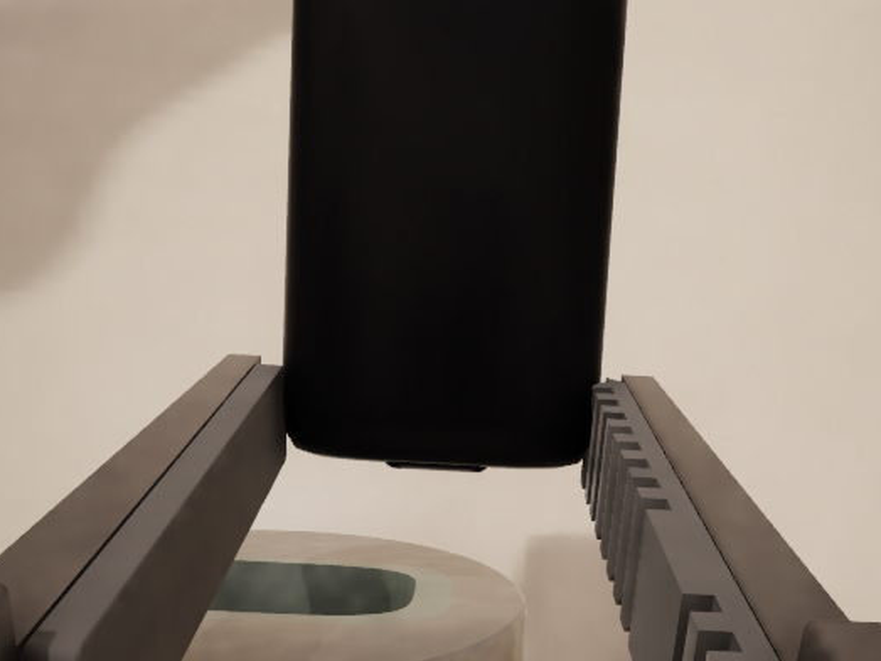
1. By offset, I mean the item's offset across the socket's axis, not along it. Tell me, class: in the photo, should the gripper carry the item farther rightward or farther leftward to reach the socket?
It should carry it farther leftward.
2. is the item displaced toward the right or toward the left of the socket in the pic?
toward the right
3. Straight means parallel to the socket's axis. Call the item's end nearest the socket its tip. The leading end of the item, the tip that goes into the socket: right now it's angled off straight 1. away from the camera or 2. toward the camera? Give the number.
1
